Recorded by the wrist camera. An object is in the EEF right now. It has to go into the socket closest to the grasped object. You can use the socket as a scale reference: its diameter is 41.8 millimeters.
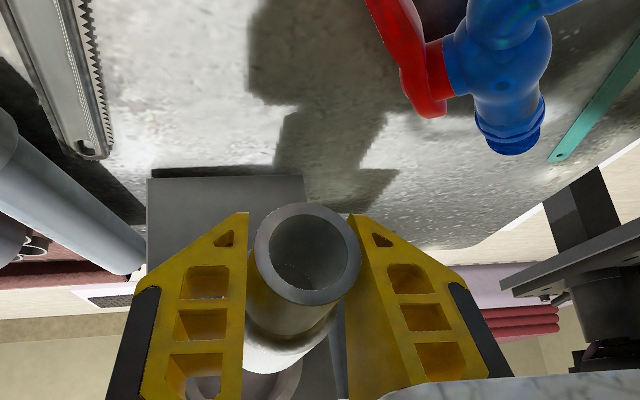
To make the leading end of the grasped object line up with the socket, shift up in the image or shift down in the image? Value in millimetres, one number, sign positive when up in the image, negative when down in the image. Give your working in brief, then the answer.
Leading end at (266, 323), socket at (244, 359)
Gap along the axis ≈ 2.1 mm
Pushed straight in, it lands at (265, 324)
Its miss has a component of 35.8 px up in the image
Scale that way ≈ 2.42 px/mm
Offset = 35.8 / 2.42 = 14.8 mm
So: -14.8

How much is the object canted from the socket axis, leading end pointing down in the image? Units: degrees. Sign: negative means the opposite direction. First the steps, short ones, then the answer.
Leading end at (266, 323)
50 mm back along its center line: (286, 288)
If it were straight, that would be at (285, 300)
The difference has a component of 11.4 px up in the image
At about 2.95 px/mm, that's 11.4 / 2.95 = 3.9 mm
Its tail end leans asin(3.9 / 50) = 4° that way, so its leading end points down in the image
So: 4

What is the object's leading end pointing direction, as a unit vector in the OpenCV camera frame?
[-0.24, 0.48, 0.84]

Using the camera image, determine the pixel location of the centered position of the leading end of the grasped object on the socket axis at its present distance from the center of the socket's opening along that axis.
(244, 359)

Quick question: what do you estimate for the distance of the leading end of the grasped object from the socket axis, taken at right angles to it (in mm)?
16.9 mm
